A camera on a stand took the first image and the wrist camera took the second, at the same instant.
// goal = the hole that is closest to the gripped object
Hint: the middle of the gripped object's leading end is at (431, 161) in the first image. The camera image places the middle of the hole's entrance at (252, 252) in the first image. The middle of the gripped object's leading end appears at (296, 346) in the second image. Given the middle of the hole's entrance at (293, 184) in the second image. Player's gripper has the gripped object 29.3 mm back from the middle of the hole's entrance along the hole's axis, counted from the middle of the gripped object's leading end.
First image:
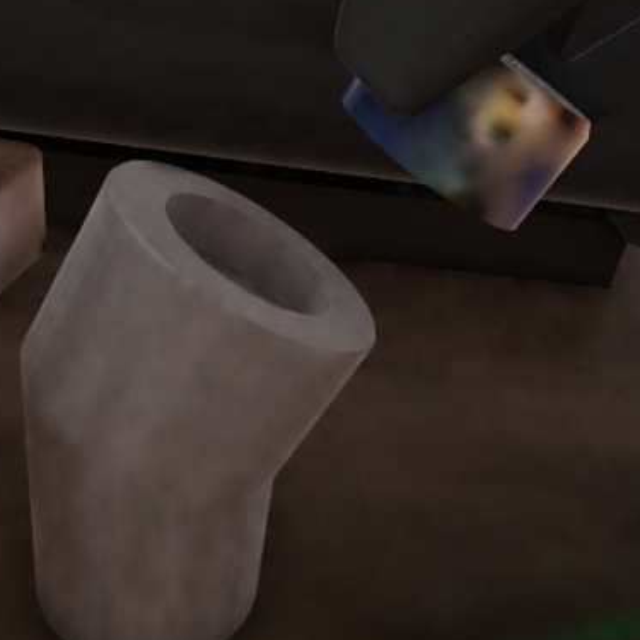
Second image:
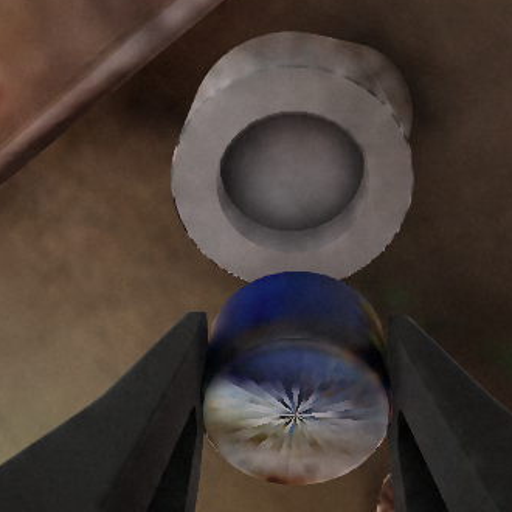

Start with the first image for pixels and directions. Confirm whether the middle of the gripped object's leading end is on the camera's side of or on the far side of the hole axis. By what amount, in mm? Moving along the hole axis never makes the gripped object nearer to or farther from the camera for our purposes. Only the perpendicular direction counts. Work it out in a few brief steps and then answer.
The first image: leading end at (431, 161), hole at (252, 252)
The second image: leading end at (296, 346), hole at (293, 184)
Let g be the gap along the axis, d the offset away from the first image's camera, and s the offset to the right in the first image
s ≈ 14.5 mm
In the first image it looks 24.1 mm out along the axis: 0.94 g + 0.33 d - 0.02 s = 24.1
In the second image it looks -0.8 mm across the axis (right is positive): 0.85 d + 0.53 s = -0.8
Solving: g = 29.5 mm, d = -10.0 mm
Final answer: Camera's side, 10.0 mm

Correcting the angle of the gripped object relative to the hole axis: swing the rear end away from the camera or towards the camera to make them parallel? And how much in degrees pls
Away, 2°
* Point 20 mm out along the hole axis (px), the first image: (319, 146)
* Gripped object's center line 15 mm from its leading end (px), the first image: (500, 63)
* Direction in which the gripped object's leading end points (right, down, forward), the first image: [-0.55, 0.69, 0.48]
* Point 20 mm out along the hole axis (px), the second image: (295, 229)
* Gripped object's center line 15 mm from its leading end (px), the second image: (296, 409)
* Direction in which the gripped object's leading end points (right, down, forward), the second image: [0.00, -0.36, 0.93]
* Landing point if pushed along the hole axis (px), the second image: (293, 260)
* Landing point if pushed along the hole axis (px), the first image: (316, 323)
